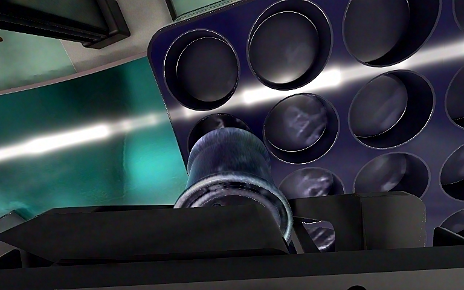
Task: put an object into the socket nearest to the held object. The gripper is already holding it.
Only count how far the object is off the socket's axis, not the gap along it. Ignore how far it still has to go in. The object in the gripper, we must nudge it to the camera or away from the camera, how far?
Away from the camera, 4 mm.
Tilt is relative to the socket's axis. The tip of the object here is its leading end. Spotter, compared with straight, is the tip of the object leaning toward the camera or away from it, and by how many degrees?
Toward the camera, 4.7°
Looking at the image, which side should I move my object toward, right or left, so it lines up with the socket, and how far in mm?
Left, 12 mm
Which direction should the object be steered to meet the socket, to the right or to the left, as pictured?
It should be steered to the left.
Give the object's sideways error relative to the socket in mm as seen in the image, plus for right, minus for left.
+12 mm
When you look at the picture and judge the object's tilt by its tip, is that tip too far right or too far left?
The tip is too far left.
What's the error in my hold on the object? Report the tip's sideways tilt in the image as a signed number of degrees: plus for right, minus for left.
-9.5°
